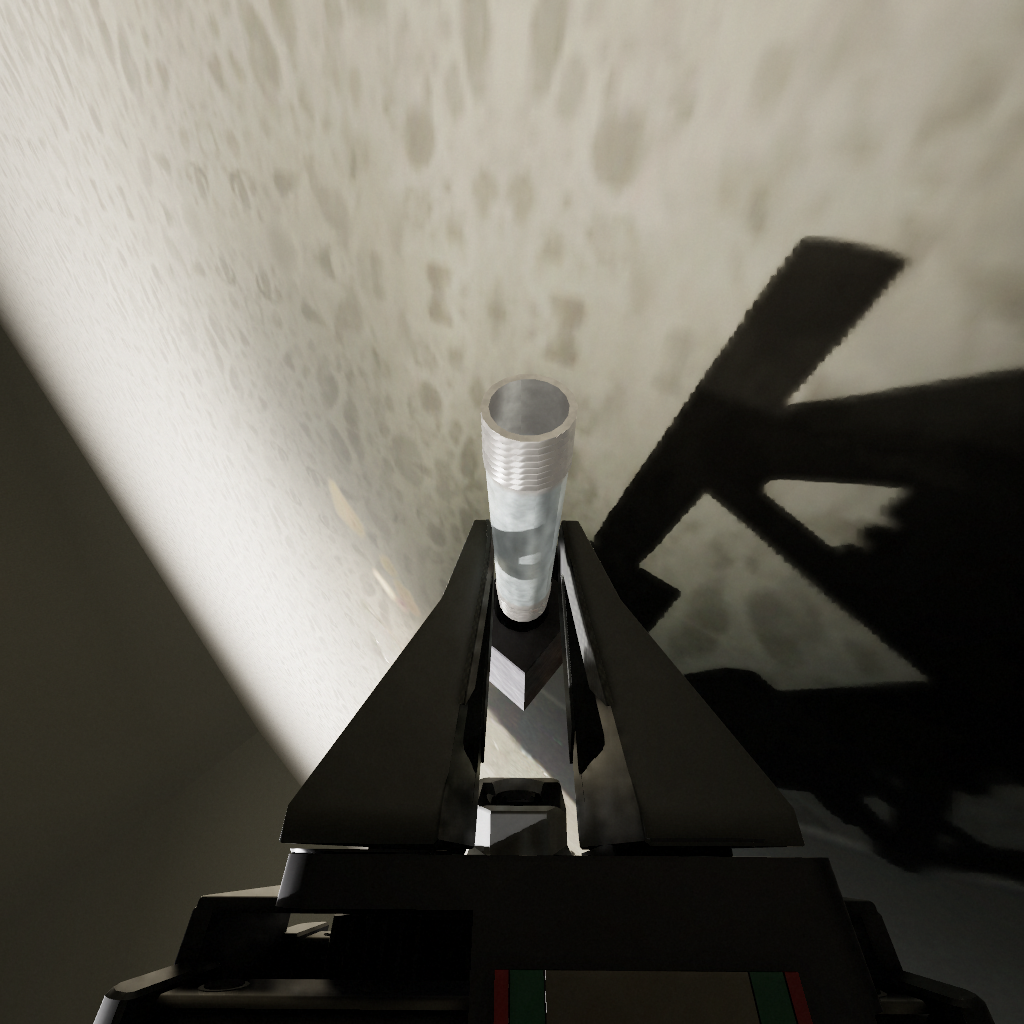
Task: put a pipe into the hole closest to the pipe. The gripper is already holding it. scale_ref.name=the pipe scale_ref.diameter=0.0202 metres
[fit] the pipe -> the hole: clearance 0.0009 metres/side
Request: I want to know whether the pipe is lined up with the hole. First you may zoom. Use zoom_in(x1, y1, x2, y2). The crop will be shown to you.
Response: zoom_in(410, 440, 630, 660)
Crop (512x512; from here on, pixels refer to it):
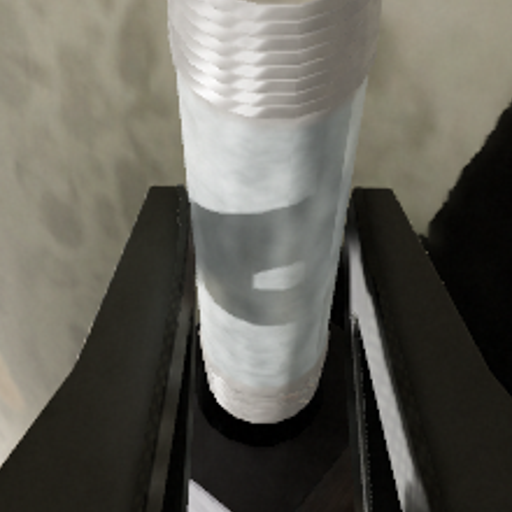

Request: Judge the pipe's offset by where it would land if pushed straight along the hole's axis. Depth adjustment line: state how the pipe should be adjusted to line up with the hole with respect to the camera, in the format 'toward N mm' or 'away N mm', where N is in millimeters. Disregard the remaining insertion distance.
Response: toward 1.6 mm

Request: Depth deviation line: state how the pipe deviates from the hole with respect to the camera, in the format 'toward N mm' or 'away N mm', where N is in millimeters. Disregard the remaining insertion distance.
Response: away 1.6 mm

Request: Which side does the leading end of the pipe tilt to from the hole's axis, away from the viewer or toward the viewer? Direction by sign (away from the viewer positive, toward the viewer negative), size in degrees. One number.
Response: 6

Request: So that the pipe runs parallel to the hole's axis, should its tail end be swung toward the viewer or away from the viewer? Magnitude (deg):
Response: away, 6°

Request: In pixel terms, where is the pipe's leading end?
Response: [263, 368]

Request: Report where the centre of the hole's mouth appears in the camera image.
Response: [259, 385]

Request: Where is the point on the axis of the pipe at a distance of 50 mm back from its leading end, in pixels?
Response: [267, 217]

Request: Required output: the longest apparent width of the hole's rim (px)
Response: 128 px

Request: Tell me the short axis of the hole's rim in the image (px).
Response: 117 px

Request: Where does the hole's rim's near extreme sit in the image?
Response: [259, 446]

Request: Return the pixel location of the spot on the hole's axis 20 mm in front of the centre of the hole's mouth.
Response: [260, 324]

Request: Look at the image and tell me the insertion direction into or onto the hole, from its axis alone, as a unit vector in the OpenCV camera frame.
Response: [0.01, 0.64, 0.77]

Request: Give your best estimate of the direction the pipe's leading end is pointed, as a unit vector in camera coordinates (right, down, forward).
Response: [0.01, 0.55, 0.84]

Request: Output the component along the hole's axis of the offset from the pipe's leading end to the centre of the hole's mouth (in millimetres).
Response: 2.8 mm

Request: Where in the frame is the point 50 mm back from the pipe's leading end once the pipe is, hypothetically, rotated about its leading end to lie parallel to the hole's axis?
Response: [265, 181]

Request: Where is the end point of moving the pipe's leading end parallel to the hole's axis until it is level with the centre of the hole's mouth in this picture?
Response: [263, 376]
